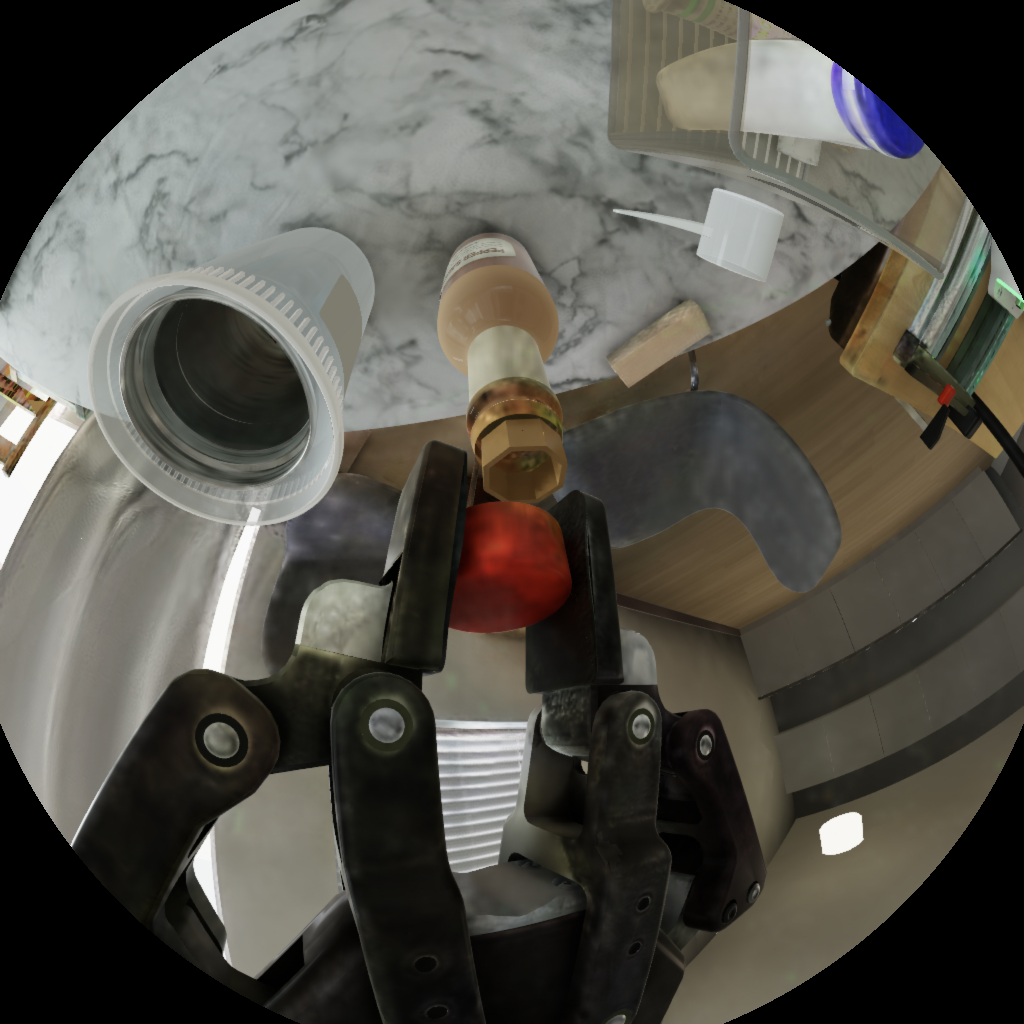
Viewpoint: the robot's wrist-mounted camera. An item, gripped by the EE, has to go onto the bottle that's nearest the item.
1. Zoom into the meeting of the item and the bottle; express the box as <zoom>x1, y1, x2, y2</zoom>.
<zoom>350, 370, 640, 660</zoom>
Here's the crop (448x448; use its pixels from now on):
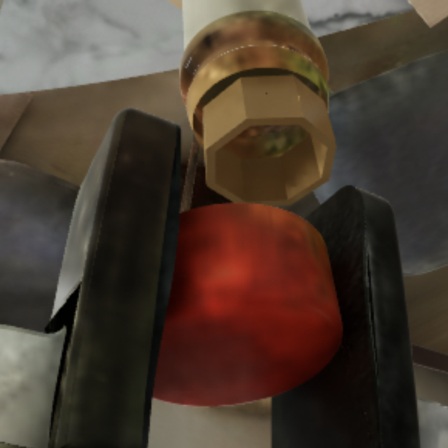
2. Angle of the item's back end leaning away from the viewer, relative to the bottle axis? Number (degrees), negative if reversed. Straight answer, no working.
-7
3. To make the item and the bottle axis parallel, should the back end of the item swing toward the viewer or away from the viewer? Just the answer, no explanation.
away
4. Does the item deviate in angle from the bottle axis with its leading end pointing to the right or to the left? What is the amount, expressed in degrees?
left, 3°
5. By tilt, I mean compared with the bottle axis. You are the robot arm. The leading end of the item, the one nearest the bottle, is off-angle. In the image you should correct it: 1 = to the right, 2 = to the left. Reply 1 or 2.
1
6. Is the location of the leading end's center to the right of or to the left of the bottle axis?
left
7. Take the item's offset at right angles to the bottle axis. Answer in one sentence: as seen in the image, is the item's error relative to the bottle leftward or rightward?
Its error is leftward.
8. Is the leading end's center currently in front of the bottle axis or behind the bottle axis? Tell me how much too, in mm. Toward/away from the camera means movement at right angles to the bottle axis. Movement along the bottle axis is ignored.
in front, 5.2 mm
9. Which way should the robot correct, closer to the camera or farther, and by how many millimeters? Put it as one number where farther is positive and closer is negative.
+5.2 mm
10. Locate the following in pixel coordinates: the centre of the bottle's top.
(270, 165)
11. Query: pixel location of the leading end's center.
(224, 271)
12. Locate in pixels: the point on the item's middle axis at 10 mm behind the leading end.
(233, 338)
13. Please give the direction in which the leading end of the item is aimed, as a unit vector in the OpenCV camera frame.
[-0.14, -0.70, 0.70]
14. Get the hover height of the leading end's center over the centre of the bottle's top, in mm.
21.4 mm
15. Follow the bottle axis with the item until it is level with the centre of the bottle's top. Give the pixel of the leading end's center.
(213, 149)
